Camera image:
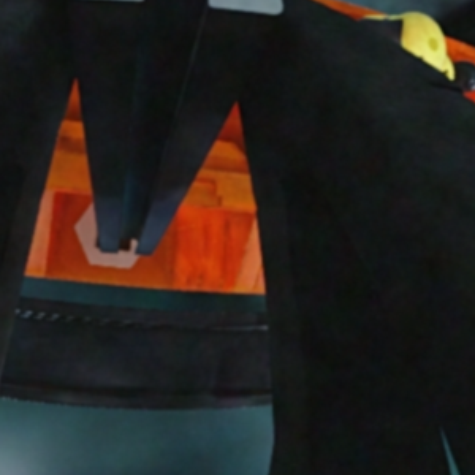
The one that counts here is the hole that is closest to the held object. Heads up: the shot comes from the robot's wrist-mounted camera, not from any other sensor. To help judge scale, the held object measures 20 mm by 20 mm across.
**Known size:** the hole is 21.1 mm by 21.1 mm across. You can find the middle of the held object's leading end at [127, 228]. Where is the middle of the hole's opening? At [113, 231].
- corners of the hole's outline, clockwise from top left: [97, 210], [134, 214], [130, 251], [93, 247]
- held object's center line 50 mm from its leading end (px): [134, 191]
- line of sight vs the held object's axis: 12°

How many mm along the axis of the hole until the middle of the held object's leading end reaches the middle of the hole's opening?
Can't tell exactly from nearly end-on: probably 69 to 97 mm. A look from the side would help.
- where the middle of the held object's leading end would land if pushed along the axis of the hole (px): [129, 236]
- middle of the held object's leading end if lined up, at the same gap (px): [104, 221]

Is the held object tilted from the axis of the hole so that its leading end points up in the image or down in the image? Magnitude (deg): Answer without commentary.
down, 9°

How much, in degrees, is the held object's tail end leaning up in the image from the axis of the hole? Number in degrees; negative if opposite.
9

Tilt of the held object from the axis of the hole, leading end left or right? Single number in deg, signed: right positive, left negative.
-3

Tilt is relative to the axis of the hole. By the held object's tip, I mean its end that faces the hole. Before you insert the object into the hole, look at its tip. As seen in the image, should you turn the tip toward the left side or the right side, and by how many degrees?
The right side, 3 degrees

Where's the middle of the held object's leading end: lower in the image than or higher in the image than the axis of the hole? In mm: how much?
lower, 2.9 mm

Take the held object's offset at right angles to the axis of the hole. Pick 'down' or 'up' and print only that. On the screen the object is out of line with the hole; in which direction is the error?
down

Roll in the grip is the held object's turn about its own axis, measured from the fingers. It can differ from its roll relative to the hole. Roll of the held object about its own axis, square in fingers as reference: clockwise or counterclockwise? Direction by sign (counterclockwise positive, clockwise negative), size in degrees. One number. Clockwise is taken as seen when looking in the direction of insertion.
0
